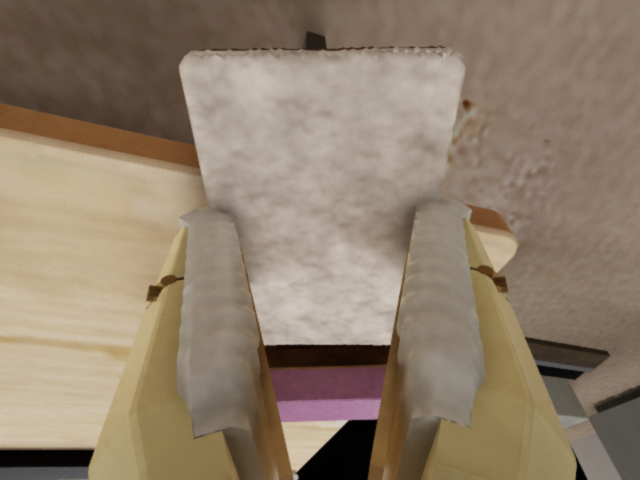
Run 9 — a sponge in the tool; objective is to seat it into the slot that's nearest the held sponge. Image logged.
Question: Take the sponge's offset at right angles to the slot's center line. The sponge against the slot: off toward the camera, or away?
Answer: away
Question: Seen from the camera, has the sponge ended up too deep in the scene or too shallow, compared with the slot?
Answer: Too deep
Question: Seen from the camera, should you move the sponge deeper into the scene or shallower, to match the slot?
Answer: Shallower
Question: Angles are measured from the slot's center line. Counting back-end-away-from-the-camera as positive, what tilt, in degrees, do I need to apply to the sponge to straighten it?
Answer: -12 degrees
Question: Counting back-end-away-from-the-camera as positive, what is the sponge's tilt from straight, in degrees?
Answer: 12 degrees
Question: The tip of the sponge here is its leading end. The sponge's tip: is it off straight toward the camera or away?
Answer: Toward, by 12°.
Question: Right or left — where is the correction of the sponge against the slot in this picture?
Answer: Left
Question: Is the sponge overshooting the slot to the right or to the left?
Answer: right
